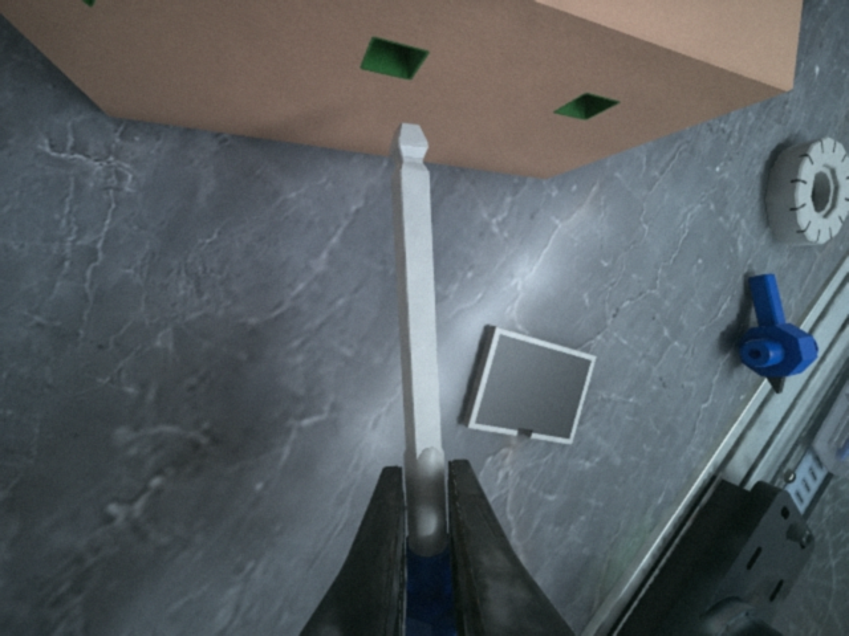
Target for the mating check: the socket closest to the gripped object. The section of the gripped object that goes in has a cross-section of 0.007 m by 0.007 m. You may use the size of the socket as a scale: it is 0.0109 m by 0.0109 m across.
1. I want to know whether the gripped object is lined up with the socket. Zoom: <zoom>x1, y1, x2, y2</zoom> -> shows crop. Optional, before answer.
<zoom>250, 0, 550, 300</zoom>
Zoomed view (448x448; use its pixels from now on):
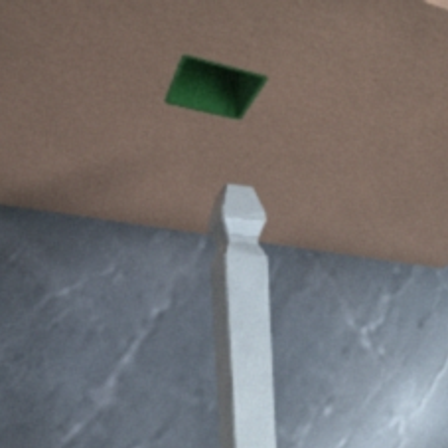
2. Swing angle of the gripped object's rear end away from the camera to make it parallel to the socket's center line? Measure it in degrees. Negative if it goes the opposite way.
1
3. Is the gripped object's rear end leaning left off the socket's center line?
No
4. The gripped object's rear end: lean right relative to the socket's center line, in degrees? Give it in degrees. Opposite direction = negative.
4
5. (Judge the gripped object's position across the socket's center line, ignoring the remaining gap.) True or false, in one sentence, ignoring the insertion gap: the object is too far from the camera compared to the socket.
True, it is too far from the camera.
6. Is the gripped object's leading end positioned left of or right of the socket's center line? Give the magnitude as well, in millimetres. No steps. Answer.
3 mm right
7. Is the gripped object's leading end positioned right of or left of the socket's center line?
Right
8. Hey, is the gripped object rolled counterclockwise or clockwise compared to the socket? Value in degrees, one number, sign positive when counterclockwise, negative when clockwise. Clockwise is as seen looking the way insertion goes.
-1
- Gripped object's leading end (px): (234, 189)
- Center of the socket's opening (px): (214, 90)
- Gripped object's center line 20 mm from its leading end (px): (241, 324)
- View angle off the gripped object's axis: 68 degrees
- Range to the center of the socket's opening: 9.5 cm
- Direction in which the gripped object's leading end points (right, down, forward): [-0.05, -0.99, -0.10]
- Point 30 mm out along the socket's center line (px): (212, 308)
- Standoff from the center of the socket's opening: 12 mm
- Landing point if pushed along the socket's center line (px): (235, 109)
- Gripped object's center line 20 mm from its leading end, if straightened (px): (232, 324)
